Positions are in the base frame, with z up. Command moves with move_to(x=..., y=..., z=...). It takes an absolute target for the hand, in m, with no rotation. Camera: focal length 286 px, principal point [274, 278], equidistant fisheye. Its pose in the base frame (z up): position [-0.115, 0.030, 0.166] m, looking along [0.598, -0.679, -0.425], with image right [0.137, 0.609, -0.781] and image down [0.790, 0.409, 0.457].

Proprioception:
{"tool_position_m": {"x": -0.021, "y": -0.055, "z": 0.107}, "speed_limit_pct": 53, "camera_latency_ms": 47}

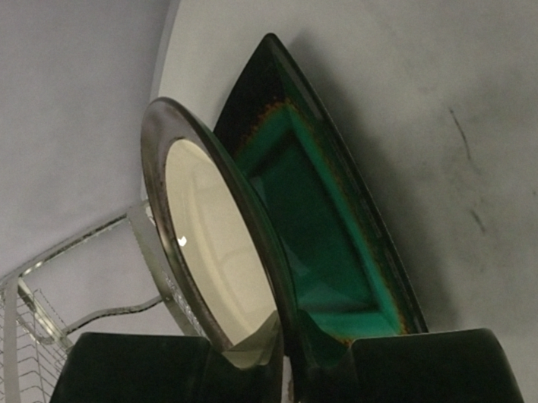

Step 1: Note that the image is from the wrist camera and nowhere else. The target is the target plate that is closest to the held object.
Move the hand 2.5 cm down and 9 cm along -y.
move_to(x=-0.021, y=-0.145, z=0.082)
